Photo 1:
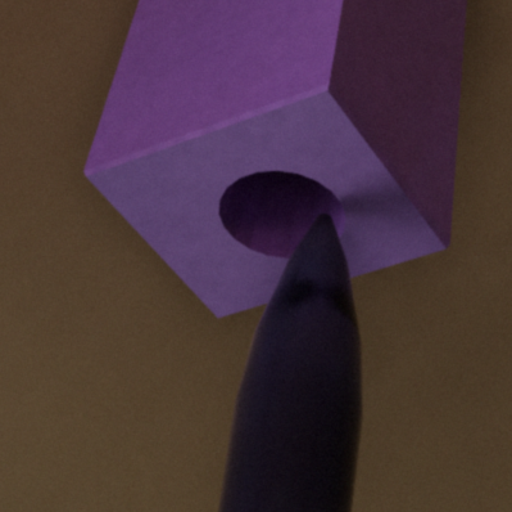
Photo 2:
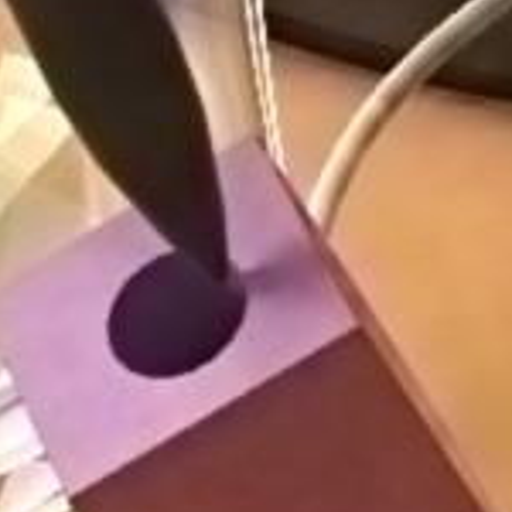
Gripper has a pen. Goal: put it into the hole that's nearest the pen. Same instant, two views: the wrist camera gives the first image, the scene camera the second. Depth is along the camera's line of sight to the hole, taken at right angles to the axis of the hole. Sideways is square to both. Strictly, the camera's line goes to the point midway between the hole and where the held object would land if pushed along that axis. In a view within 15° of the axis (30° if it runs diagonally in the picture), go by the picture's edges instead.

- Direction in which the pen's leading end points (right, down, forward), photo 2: [0.33, 0.55, 0.77]
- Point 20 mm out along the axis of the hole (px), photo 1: [248, 401]
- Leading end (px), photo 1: [324, 219]
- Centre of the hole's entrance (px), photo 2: [176, 312]
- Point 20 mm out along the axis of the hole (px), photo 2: [67, 163]
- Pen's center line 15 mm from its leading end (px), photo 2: [151, 138]
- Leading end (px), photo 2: [220, 275]
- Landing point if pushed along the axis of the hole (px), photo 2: [228, 287]

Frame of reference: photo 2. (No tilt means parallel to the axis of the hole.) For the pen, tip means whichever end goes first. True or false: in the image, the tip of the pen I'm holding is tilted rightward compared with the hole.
False

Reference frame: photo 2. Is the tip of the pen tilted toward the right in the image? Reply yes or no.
no
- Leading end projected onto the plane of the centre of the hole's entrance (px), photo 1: [326, 205]

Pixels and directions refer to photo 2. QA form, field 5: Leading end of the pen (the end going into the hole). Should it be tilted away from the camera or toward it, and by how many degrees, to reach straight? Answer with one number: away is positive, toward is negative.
5.5°
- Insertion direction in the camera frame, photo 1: [0.06, -0.67, 0.74]
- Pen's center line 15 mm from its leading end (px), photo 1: [308, 340]

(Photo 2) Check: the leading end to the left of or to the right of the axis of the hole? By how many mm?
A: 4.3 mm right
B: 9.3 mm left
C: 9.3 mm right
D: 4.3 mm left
A

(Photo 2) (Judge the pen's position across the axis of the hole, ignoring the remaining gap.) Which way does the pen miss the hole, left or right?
right
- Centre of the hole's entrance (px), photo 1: [282, 215]
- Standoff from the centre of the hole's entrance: 1.7 mm
